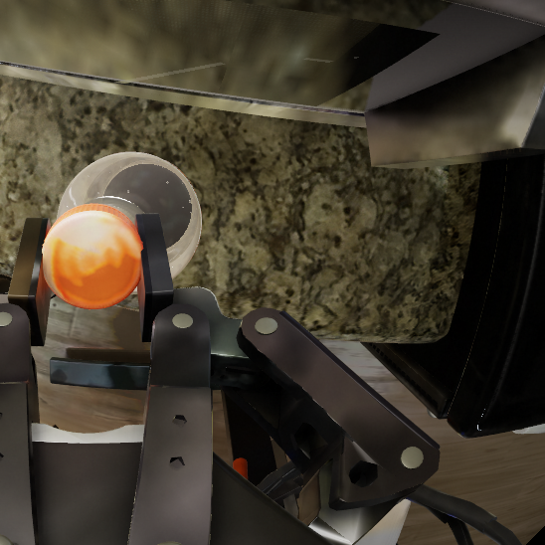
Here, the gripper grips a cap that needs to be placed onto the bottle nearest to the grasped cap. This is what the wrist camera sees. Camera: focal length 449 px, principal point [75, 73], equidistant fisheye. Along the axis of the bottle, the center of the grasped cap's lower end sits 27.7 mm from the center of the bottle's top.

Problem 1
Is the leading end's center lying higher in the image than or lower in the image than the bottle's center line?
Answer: higher
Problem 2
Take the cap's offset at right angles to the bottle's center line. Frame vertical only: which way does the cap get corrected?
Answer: Toward the bottom
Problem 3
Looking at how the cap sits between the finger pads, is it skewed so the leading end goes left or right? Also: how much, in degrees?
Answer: left, 1°
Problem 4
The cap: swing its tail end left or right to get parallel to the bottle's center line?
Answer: left
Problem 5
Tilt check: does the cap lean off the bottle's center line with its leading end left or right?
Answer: left
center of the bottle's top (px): [108, 240]
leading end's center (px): [93, 250]
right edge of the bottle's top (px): [153, 240]
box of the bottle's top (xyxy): [65, 195, 153, 282]
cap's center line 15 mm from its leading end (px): [92, 260]
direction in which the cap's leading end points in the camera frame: [0.05, 0.20, 0.98]
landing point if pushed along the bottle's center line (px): [109, 238]
